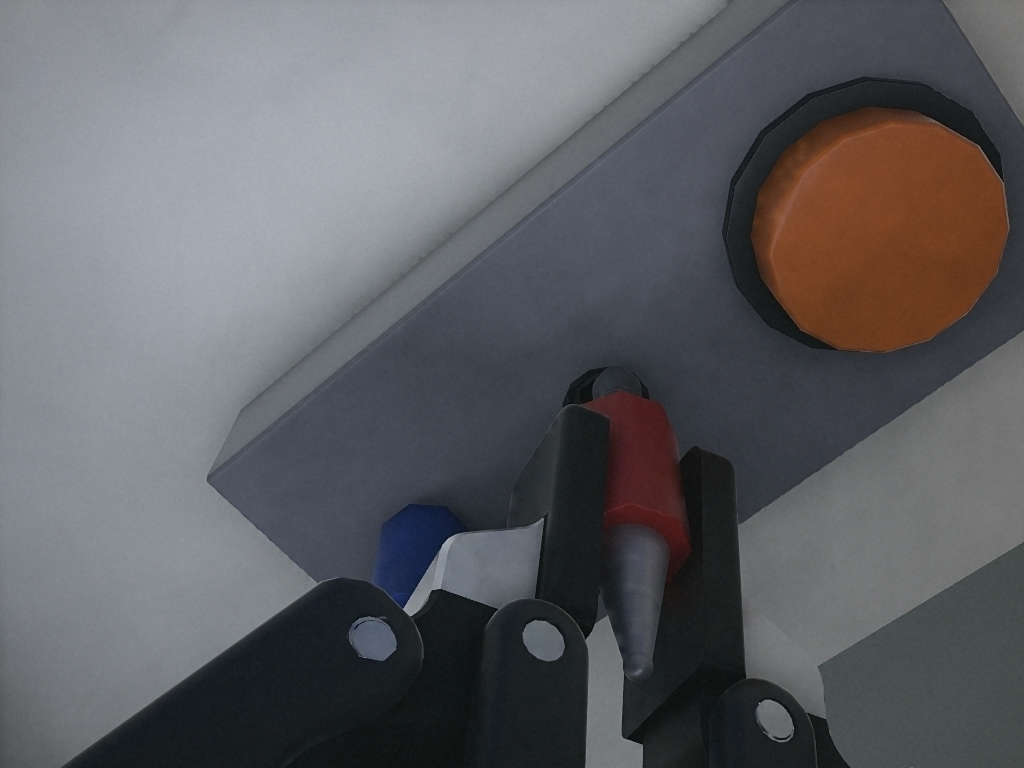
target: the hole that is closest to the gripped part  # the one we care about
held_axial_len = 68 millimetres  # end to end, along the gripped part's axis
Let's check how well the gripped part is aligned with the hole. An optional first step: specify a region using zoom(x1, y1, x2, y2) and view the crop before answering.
zoom(460, 200, 730, 470)
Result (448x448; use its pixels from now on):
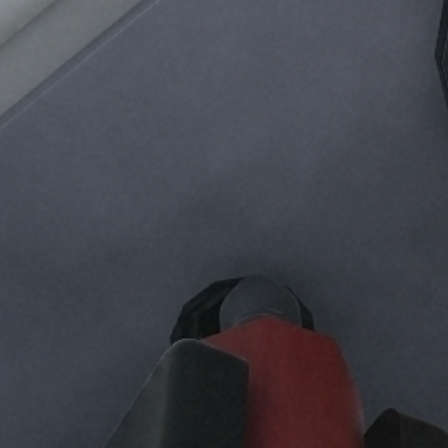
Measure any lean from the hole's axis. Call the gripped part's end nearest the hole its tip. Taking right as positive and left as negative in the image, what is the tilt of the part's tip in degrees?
5°
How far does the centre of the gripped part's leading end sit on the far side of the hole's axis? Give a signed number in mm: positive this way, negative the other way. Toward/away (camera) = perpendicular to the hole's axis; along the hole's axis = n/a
-6.5
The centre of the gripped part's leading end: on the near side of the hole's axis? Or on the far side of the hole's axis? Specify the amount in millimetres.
near side, 6.5 mm
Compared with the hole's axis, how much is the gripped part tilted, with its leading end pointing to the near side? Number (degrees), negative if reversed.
7
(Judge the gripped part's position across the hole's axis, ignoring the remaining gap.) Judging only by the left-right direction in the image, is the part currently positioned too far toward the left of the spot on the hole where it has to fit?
No
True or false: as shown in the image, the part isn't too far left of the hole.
True
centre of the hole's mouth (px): (243, 343)
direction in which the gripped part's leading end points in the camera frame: [0.04, -0.52, 0.86]
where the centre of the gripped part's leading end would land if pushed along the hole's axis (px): (255, 282)
